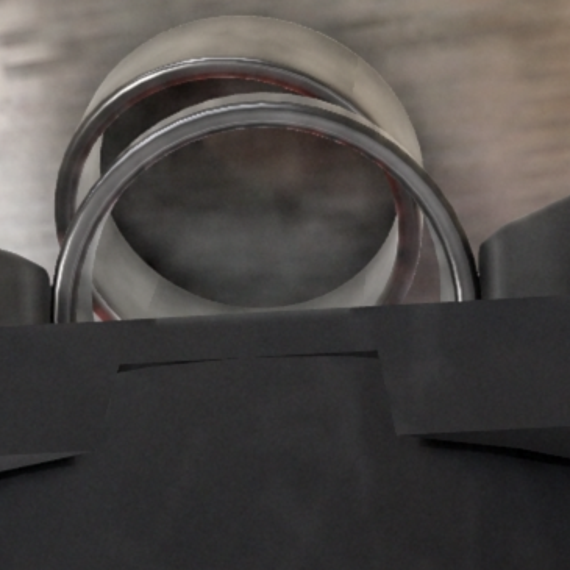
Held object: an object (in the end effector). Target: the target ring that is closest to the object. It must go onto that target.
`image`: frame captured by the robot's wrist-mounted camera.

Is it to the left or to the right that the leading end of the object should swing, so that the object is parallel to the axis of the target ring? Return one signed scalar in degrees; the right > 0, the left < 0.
+2
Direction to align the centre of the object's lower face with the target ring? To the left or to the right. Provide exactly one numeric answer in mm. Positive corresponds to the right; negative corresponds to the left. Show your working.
Leading end at [265, 291], target ring at [233, 229]
Gap along the axis ≈ 11.5 mm
Pushed straight on, it lands at [278, 233]
Its miss has a component of 44.1 px to the right
Scale that way ≈ 9.83 px/mm
Offset = 44.1 / 9.83 = 4.5 mm
Answer: -4.5
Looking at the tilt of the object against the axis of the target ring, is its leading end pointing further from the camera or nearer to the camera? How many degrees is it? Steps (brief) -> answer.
If it were straight, the object would be seen about 32° from end-on
It's seen about 11° from end-on
Its rear end leans 32 - 11 = 21° nearer to the camera, so its leading end points further from the camera
Answer: 21 degrees further
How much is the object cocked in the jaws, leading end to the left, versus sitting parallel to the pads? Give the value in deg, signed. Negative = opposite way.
0
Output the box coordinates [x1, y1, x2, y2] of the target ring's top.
[55, 57, 420, 385]
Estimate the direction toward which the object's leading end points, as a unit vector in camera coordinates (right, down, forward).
[0.04, -0.06, 1.00]
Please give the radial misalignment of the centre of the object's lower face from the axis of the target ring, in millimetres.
4.6
